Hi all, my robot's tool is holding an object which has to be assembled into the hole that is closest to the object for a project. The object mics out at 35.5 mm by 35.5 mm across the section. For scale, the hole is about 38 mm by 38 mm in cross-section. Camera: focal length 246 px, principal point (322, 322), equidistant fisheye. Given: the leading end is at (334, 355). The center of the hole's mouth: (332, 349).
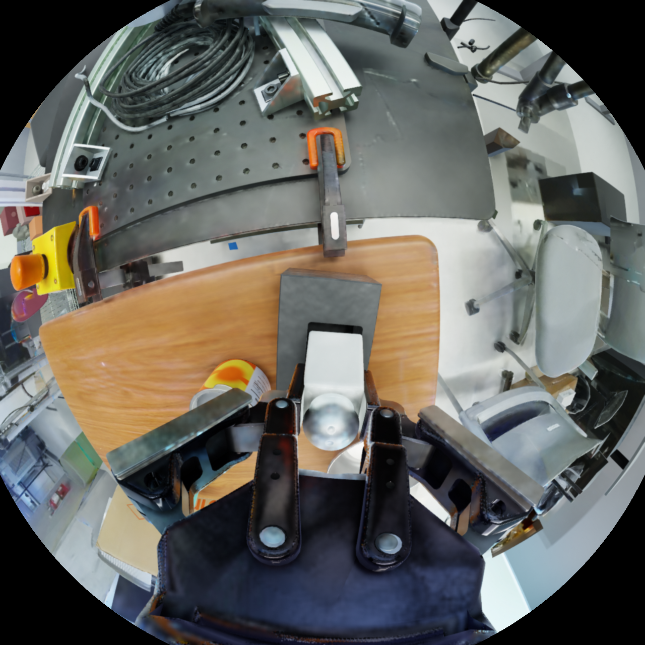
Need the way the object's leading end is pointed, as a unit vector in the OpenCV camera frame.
[0.06, -0.36, 0.93]

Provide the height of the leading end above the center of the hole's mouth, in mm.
3.8 mm

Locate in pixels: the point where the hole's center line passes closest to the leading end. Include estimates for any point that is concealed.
(333, 351)

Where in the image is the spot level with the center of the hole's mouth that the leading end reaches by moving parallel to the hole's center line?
(333, 353)

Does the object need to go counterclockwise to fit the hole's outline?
No

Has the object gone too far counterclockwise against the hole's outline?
Yes

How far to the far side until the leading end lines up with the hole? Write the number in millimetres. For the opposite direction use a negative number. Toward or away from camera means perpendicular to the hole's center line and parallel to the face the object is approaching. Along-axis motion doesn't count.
-2.6

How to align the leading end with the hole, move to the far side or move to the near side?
near side

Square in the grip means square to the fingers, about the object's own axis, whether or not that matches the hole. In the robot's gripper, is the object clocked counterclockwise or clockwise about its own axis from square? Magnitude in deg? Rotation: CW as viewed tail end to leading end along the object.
counterclockwise, 2 deg

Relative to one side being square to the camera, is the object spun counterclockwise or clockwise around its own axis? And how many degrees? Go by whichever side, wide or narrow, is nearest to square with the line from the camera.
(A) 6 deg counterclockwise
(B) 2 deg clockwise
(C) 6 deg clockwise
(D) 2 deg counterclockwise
B

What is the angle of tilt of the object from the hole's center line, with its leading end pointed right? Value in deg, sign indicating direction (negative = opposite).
6

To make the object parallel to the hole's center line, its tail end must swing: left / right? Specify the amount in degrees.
right, 6 deg

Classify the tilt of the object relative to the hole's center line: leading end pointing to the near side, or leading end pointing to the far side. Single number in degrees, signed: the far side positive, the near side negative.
-3
